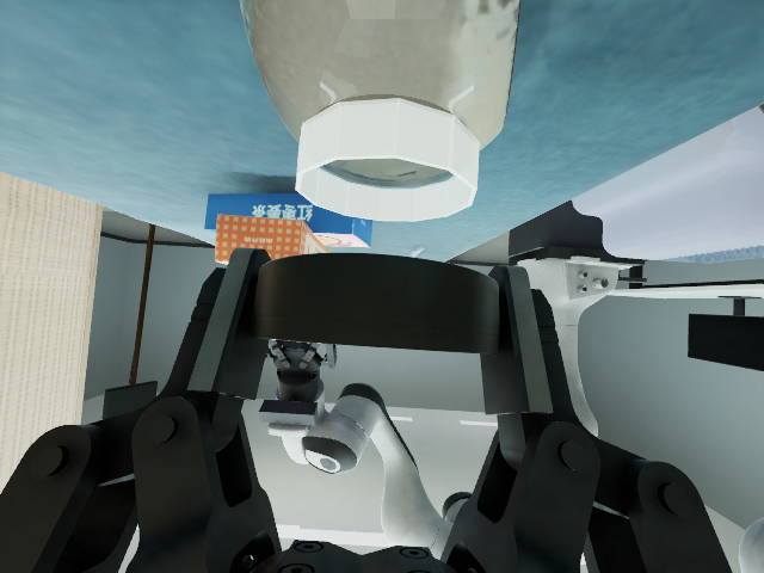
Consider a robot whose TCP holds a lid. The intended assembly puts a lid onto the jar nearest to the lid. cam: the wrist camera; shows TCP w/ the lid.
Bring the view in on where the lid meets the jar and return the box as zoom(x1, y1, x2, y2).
zoom(100, 0, 560, 460)
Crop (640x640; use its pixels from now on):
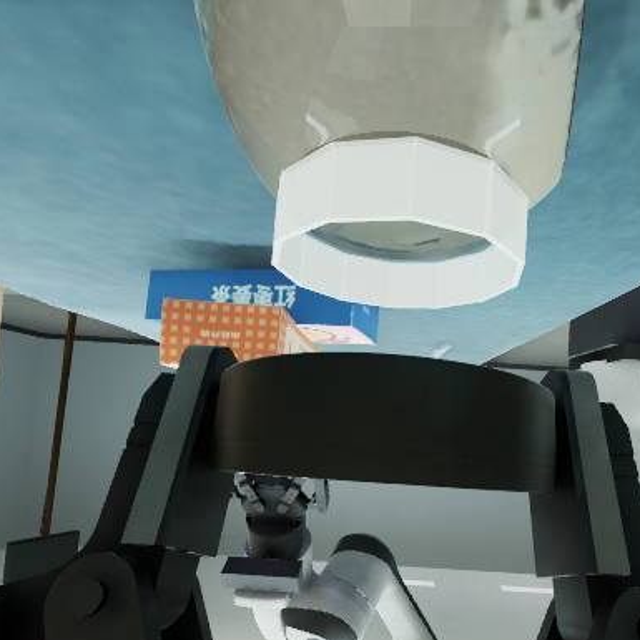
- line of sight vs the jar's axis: 71°
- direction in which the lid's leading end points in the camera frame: [0.07, -0.98, 0.19]
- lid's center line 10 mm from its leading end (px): [384, 446]
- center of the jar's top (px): [396, 275]

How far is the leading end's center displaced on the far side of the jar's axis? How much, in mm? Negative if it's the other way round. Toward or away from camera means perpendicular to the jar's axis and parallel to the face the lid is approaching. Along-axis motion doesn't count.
-10.5

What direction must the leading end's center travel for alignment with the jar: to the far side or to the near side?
far side

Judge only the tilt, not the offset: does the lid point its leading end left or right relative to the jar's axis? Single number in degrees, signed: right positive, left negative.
0

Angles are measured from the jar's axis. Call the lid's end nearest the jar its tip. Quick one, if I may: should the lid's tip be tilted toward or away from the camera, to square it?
Toward
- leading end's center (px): [388, 398]
